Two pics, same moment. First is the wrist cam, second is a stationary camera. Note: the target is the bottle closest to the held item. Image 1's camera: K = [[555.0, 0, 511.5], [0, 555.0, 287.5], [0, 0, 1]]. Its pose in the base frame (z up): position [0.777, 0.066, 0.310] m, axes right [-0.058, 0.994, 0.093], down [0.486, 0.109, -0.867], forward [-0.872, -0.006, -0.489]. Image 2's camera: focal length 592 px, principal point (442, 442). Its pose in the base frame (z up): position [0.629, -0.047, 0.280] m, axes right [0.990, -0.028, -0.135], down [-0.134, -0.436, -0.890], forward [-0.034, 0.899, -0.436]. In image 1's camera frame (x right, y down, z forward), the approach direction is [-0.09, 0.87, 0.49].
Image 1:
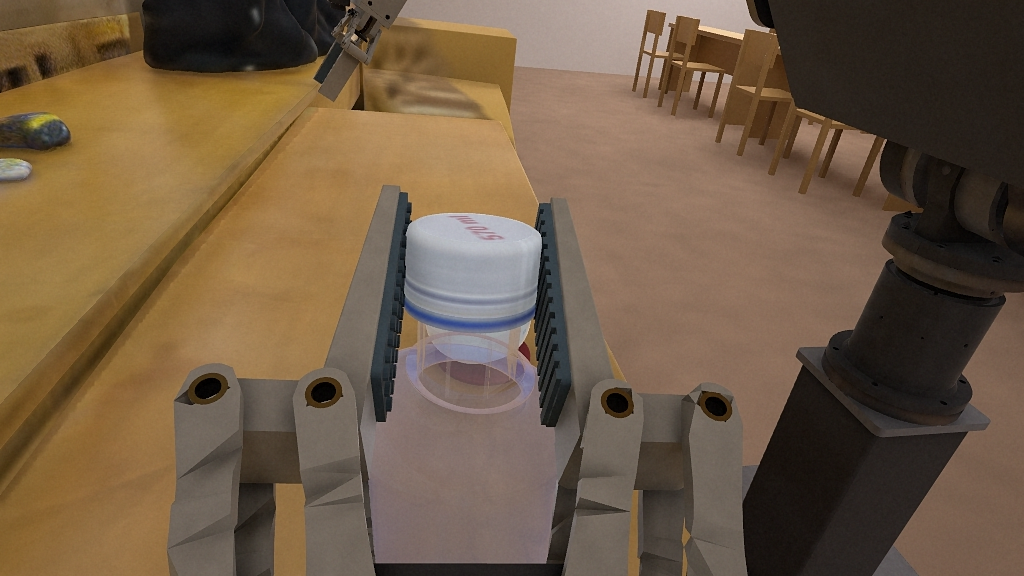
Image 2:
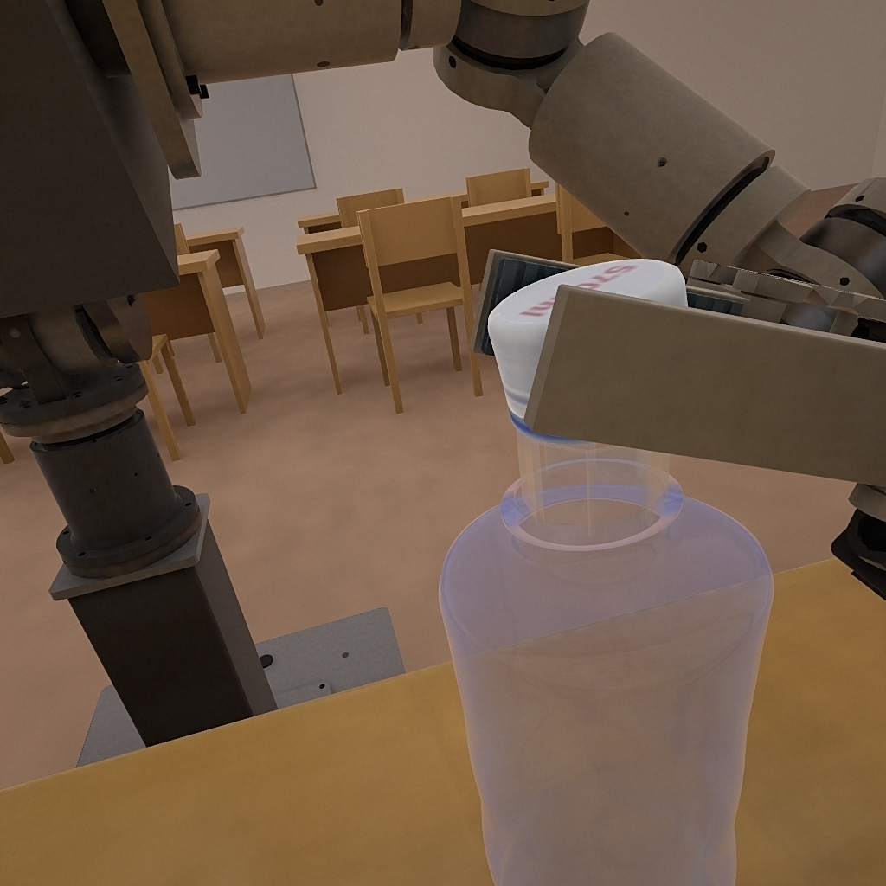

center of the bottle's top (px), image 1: (469, 314)
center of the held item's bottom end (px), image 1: (470, 306)
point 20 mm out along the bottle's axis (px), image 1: (473, 245)
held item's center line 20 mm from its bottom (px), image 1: (475, 230)
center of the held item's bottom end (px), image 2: (600, 397)
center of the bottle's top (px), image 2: (590, 418)
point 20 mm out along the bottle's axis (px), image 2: (587, 314)
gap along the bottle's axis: 3.9 mm
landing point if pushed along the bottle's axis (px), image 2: (600, 416)
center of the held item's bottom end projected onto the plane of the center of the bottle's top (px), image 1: (469, 318)
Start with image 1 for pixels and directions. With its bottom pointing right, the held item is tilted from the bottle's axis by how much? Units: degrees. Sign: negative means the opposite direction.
0
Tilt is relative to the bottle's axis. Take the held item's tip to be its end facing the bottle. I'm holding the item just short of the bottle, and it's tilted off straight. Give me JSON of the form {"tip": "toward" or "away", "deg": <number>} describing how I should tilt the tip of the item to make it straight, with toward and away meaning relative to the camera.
{"tip": "away", "deg": 9}
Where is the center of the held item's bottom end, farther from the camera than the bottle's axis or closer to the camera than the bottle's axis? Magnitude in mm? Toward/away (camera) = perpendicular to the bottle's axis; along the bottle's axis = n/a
closer, 2.0 mm
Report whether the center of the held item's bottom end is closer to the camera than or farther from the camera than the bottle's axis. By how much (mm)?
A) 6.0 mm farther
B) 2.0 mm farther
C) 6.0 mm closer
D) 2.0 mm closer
D
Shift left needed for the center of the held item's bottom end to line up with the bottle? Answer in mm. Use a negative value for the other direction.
0.1
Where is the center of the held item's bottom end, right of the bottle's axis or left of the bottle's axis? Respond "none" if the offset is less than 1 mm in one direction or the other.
none
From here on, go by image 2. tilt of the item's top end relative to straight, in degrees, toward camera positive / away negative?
+3°
